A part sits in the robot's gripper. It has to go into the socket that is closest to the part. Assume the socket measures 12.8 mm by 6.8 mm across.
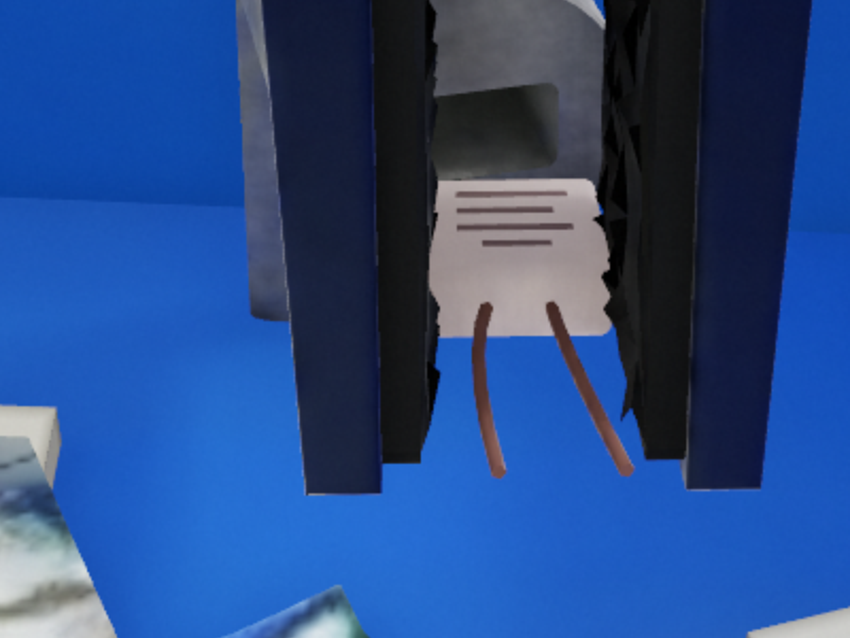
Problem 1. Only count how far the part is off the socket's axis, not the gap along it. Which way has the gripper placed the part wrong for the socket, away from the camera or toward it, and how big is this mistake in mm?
Toward the camera, 1.6 mm.
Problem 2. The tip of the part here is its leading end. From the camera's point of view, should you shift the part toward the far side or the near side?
The far side
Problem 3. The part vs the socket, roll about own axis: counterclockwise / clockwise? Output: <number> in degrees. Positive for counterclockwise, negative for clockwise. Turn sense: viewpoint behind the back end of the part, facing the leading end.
-2
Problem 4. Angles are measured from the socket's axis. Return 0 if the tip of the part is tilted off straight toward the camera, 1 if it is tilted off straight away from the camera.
1
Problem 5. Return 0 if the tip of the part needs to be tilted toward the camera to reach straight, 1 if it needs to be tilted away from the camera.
0
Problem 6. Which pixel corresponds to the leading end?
x=509, y=211
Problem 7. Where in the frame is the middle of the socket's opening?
x=467, y=136
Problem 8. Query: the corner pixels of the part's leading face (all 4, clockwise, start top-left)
x=424, y=177, x=594, y=175, x=593, y=244, x=425, y=246
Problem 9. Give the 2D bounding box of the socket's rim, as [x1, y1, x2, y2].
[372, 80, 559, 190]
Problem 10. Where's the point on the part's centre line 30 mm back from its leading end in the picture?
x=532, y=425
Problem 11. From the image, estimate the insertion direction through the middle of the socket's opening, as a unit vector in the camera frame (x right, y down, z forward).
[-0.23, -0.55, 0.80]
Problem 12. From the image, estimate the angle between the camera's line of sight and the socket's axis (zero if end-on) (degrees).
34°
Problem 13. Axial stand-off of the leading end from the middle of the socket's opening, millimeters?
11.9 mm
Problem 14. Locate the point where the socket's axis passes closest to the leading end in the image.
x=509, y=233
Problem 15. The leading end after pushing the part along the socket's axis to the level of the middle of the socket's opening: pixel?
x=466, y=114
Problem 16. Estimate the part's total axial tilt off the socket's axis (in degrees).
18°
